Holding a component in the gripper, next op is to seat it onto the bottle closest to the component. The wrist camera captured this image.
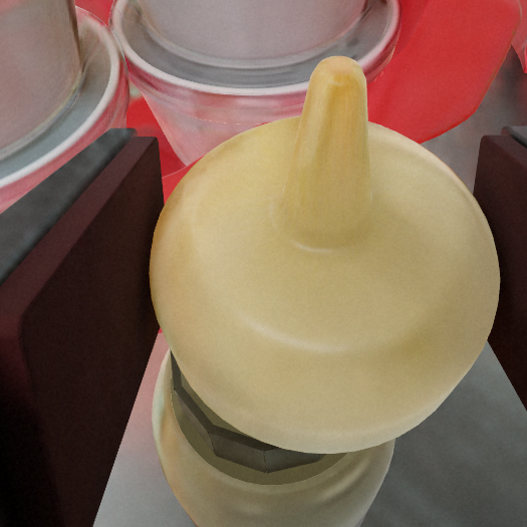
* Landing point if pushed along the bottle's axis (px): (312, 364)
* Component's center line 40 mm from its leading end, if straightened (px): (333, 48)
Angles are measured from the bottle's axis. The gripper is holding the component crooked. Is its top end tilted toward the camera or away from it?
toward
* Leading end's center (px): (317, 292)
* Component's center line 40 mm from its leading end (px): (338, 78)
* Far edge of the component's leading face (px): (313, 172)
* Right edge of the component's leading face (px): (469, 292)
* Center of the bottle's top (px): (270, 342)
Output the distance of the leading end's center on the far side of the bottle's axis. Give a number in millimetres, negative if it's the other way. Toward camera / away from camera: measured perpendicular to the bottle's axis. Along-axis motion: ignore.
-4.0
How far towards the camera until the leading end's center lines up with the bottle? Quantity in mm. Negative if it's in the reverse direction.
-4.0
